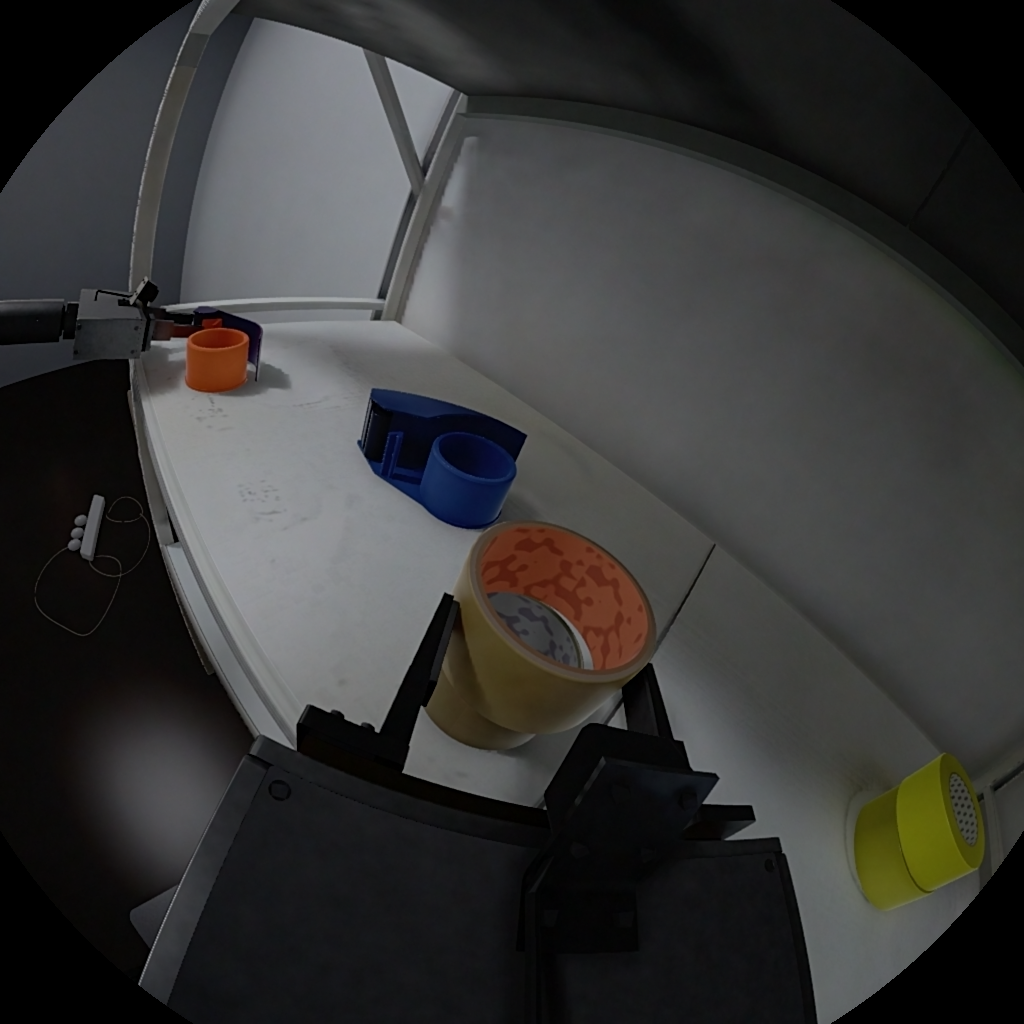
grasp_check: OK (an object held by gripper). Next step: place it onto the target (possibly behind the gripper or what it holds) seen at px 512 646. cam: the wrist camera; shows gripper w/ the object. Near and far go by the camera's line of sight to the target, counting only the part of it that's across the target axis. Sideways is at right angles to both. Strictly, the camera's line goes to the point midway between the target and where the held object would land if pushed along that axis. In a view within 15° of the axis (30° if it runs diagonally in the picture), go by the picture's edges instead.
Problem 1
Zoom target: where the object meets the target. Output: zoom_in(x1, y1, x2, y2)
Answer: zoom_in(330, 560, 700, 930)
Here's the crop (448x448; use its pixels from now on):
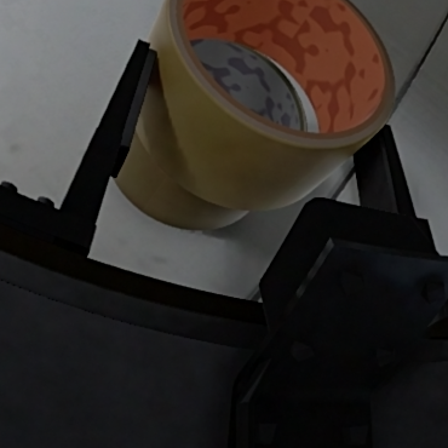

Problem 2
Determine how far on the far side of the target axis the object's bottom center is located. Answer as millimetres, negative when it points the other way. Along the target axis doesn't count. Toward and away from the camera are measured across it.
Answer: -10.8

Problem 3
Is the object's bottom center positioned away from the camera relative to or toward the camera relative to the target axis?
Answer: Toward

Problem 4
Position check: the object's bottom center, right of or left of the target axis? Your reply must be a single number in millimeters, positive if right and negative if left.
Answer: 6.6

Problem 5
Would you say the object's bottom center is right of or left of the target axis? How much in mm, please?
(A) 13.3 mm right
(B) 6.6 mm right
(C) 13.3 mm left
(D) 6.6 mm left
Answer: B
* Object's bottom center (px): [235, 111]
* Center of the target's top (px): [221, 104]
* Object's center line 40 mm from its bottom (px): [281, 49]
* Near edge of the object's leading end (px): [181, 188]
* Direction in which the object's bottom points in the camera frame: [-0.37, 0.75, 0.54]
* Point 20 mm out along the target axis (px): [239, 78]
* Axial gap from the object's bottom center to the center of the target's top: 14.5 mm
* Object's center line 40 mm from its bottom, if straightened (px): [279, 50]
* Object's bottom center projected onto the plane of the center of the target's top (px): [222, 129]
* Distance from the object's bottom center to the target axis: 12.6 mm
